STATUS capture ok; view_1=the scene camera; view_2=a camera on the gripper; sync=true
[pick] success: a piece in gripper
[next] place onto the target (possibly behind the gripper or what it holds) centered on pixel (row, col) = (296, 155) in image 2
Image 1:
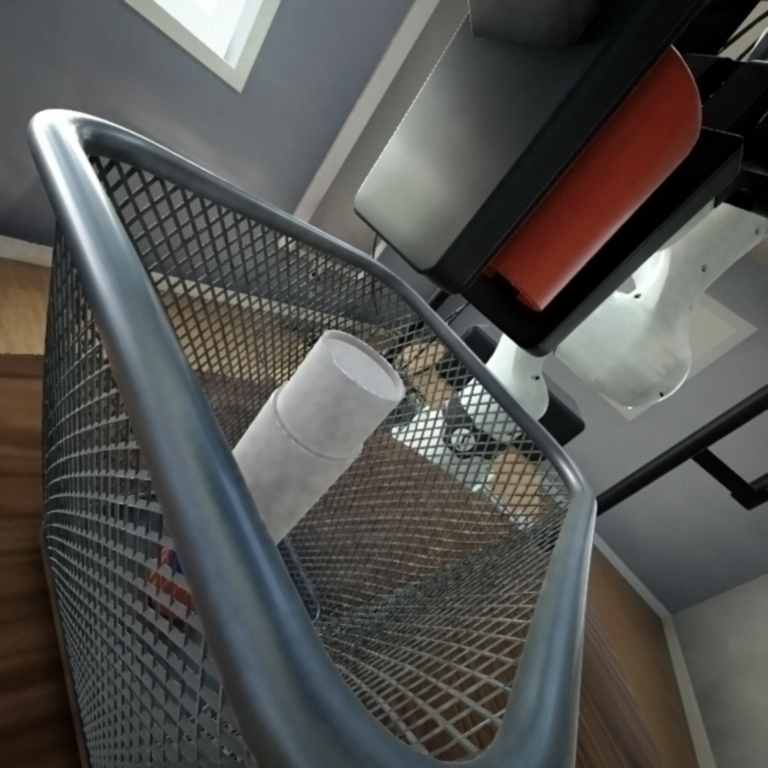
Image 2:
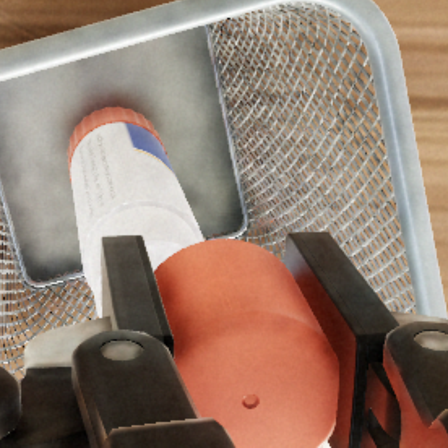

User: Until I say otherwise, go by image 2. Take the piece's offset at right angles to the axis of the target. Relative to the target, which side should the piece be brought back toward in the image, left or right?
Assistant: Left

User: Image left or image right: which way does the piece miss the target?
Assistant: Image right

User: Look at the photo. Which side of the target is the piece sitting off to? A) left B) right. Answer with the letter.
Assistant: B

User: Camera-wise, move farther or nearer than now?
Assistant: Farther
